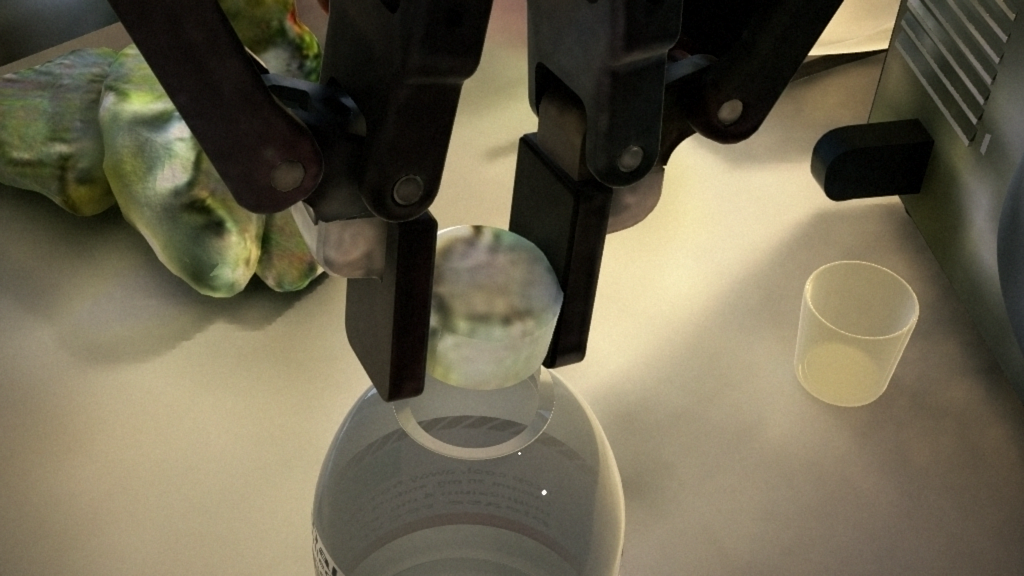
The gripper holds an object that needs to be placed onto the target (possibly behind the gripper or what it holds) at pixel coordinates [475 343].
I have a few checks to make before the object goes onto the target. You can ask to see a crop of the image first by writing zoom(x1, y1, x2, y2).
zoom(400, 240, 620, 460)
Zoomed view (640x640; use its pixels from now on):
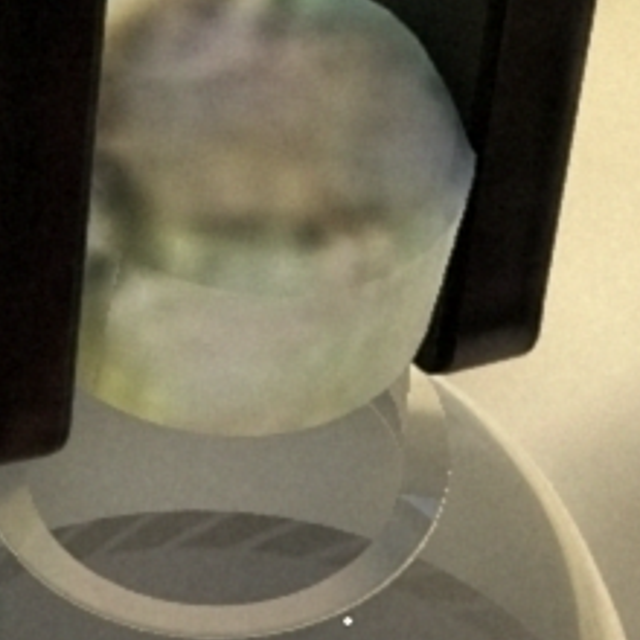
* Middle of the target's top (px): (219, 302)
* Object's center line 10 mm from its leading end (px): (240, 149)
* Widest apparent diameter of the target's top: 391 px
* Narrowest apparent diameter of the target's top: 281 px
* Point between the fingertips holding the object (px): (185, 321)
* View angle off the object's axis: 43 degrees
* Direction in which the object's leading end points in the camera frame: [-0.18, 0.68, 0.71]
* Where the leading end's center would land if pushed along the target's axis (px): (212, 305)
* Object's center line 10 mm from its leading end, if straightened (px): (217, 143)

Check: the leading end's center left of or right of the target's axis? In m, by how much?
0.0005 m left

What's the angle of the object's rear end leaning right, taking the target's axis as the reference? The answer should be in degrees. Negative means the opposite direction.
8

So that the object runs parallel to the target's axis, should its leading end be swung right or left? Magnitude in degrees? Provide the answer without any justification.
8 degrees right

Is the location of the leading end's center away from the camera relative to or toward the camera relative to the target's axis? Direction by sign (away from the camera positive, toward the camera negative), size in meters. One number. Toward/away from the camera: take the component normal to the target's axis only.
-0.0003

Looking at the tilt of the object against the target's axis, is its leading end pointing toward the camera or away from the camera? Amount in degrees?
2 degrees away
